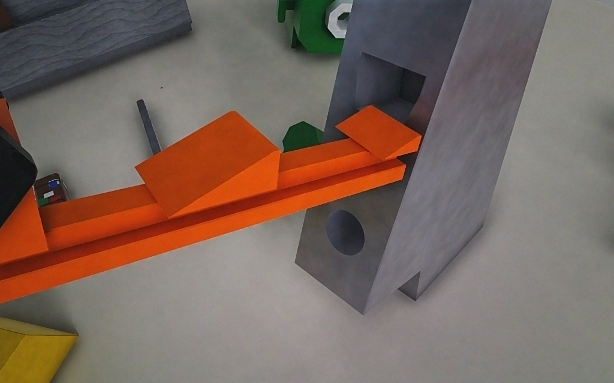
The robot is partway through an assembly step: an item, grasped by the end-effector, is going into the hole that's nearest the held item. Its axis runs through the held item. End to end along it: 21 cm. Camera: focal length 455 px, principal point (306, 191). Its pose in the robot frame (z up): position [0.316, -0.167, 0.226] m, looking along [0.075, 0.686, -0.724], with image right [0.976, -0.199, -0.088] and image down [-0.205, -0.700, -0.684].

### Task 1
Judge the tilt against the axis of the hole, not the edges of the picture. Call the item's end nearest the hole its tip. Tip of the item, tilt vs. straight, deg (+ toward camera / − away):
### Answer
13°
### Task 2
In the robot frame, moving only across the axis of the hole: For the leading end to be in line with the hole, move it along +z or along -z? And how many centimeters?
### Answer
1.1 cm +z
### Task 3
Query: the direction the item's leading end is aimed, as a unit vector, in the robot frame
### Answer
[0.88, 0.36, -0.29]
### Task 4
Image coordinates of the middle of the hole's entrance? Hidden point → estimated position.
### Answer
(384, 92)
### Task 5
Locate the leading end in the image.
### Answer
(389, 143)
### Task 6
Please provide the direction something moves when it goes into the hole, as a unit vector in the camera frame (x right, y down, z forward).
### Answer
[0.67, -0.27, 0.70]
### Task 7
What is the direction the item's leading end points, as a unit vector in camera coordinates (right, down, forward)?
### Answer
[0.82, -0.23, 0.53]
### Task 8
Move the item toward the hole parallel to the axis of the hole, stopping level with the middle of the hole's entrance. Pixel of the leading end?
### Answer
(397, 140)
